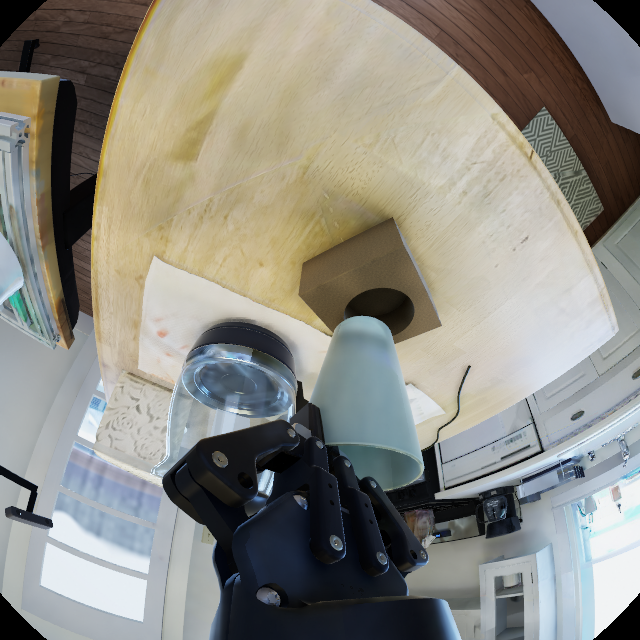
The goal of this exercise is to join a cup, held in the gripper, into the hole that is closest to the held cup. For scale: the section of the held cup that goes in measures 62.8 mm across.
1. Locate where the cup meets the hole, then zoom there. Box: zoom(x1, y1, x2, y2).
zoom(240, 190, 570, 520)
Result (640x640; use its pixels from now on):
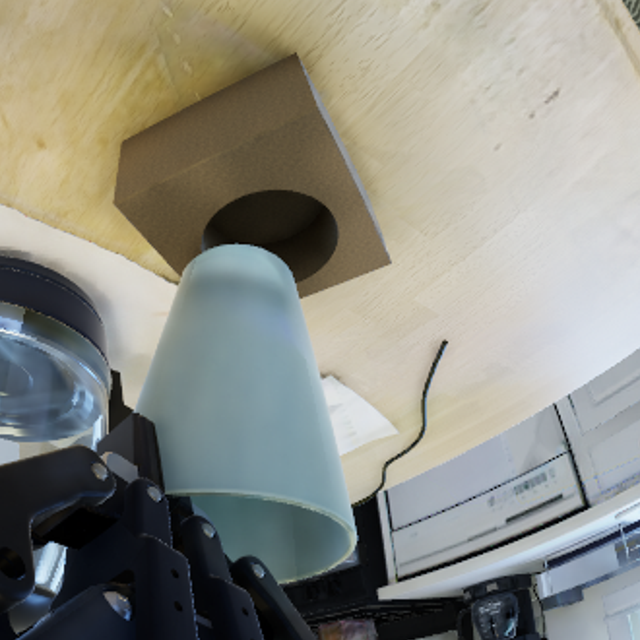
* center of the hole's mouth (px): [270, 243]
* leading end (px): [237, 288]
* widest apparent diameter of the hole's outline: 138 px
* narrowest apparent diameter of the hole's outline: 98 px
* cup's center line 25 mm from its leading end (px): [236, 326]
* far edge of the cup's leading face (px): [242, 327]
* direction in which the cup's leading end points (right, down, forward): [0.13, -0.63, 0.77]
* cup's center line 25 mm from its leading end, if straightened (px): [240, 331]
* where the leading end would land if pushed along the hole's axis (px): [234, 259]
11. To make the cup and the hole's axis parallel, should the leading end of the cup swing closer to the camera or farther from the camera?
closer
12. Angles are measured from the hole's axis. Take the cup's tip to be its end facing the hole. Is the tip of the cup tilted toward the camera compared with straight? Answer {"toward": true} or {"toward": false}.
{"toward": false}
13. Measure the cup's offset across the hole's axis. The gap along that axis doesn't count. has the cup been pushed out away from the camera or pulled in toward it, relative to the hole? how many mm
pushed out away from the camera, 8.3 mm
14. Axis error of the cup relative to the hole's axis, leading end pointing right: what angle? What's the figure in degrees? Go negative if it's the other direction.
4.1
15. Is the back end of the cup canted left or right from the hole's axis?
left
